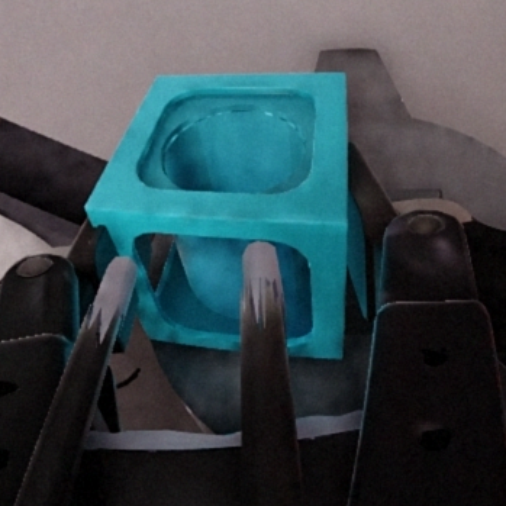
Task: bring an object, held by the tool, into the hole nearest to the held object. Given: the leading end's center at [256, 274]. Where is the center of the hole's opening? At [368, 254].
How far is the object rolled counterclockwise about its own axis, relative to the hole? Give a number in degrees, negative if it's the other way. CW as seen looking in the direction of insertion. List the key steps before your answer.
Across its leading end, its midline runs from [171, 269] to [346, 276]
Matched to the hole, that would run from [170, 272] to [346, 273]
So it's rolled about 3° clockwise
Final answer: -3
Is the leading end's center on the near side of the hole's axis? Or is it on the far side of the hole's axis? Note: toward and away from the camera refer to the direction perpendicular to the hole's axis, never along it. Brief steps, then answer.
Leading end at [256, 274], hole at [368, 254]
Gap along the axis ≈ 2.8 mm
Pushed straight in, it lands at [257, 280]
Its miss has a component of 22.6 px to the near side
Scale that way ≈ 3.21 px/mm
Offset = 22.6 / 3.21 = 7.0 mm
Final answer: Near side
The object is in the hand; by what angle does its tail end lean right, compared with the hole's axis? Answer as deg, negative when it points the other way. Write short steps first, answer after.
Leading end at [256, 274]
30 mm back along its center line: [239, 188]
If it were straight, that would be at [242, 195]
The difference has a component of 3.5 px left
At about 4.77 px/mm, that's 3.5 / 4.77 = 0.7 mm
Its tail end leans asin(0.7 / 30) = 1° that way, so its leading end points right
Final answer: -1
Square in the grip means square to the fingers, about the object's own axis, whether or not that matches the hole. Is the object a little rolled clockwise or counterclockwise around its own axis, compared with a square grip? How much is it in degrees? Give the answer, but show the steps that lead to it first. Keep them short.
Across its leading end, its midline runs from [171, 269] to [346, 276]
Square in the fingers, that would run from [168, 284] to [344, 261]
So it's rolled about 12° clockwise
Final answer: 12 degrees clockwise
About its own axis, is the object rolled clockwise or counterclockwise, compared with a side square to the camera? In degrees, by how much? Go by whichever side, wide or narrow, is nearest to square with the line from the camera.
17 degrees clockwise
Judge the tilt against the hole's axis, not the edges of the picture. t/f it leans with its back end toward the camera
false
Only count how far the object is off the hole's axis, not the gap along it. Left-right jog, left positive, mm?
-28.6 mm
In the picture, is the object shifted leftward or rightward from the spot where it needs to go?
It's shifted leftward.
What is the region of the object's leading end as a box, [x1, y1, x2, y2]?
[147, 207, 347, 359]
